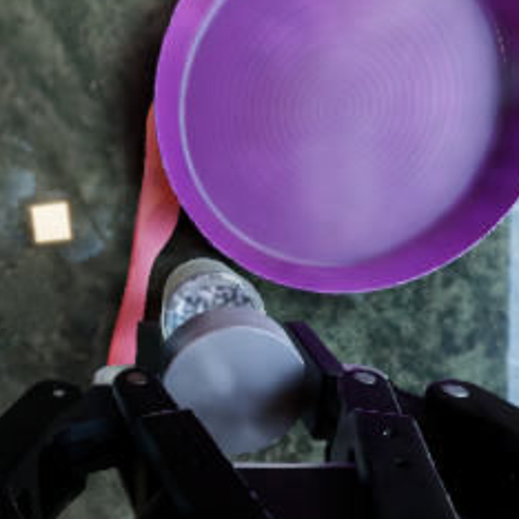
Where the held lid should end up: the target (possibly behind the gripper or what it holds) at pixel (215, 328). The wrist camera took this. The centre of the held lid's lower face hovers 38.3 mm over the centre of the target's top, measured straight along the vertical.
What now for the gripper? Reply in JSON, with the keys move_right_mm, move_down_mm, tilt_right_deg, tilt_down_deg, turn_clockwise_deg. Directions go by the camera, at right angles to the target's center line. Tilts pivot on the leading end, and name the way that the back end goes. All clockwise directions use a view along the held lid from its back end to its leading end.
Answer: {"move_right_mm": 0.2, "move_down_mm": -5.4, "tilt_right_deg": -4, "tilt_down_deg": -13, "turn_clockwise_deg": 0}
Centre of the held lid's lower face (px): [225, 369]
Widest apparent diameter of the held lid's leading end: 139 px
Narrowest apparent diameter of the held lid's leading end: 119 px
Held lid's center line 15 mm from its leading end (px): [234, 395]
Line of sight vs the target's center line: 13°
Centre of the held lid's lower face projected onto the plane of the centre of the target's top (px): [214, 342]
